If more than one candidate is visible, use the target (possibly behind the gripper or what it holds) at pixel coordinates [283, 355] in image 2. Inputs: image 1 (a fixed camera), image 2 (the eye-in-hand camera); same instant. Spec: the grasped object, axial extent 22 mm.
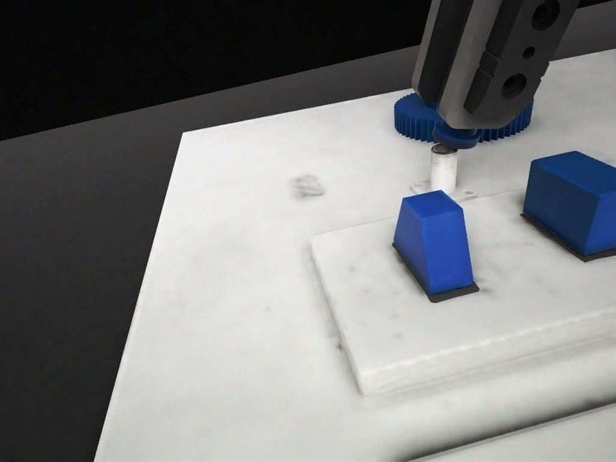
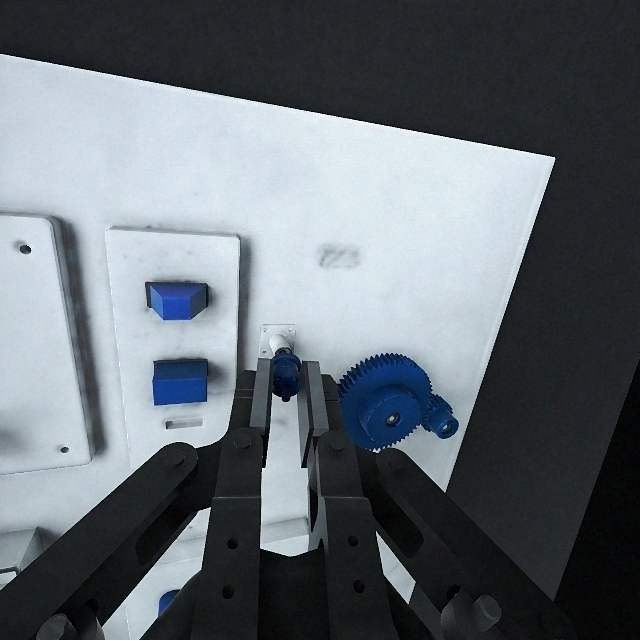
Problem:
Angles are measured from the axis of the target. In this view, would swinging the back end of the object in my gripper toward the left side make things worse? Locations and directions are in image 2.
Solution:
Yes
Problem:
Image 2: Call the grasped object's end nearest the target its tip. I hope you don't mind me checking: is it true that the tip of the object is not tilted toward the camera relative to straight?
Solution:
No
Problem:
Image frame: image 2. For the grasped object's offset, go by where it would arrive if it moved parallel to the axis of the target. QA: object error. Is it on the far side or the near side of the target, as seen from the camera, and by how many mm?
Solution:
Far side, 3.3 mm
